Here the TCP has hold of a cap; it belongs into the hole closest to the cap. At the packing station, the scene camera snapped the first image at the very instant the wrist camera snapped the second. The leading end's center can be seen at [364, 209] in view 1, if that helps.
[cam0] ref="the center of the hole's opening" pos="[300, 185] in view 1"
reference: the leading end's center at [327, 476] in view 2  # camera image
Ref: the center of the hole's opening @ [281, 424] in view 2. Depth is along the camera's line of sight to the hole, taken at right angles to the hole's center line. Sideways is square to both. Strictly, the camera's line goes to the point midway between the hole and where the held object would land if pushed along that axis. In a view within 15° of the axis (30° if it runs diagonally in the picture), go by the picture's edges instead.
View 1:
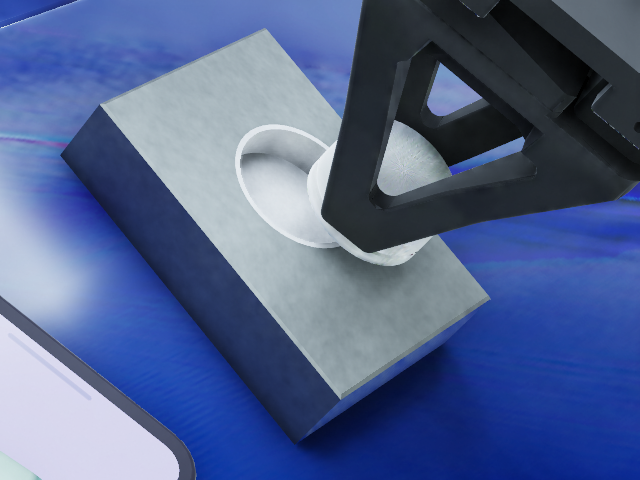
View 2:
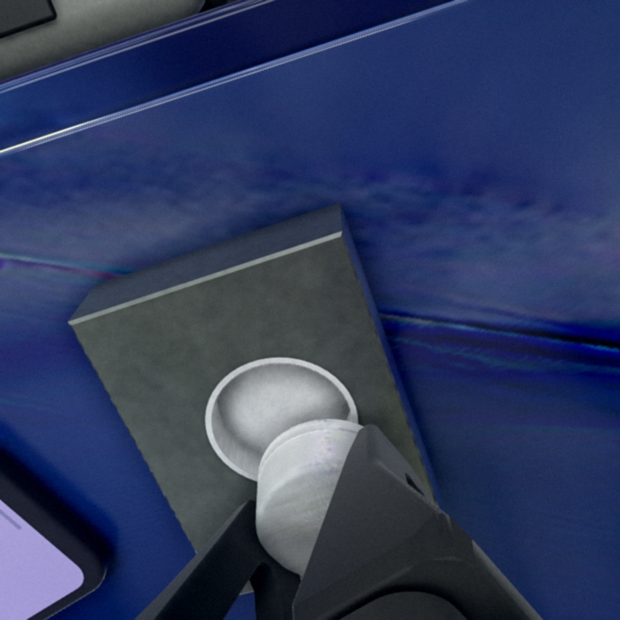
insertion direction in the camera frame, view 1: [-0.51, 0.55, 0.66]
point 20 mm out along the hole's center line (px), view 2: [276, 482]
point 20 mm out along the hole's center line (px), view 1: [345, 135]
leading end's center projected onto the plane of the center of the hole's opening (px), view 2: [327, 463]
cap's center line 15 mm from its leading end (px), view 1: [400, 171]
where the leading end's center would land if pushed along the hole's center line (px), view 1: [352, 221]
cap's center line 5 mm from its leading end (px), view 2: [328, 491]
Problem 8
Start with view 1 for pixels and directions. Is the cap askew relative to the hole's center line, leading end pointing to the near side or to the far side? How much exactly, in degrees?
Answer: near side, 1 degree
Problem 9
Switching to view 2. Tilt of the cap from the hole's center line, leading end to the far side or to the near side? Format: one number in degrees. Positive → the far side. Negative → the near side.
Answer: 0
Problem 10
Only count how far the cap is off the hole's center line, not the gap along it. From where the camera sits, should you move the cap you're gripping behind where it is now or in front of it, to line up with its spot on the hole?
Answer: In front
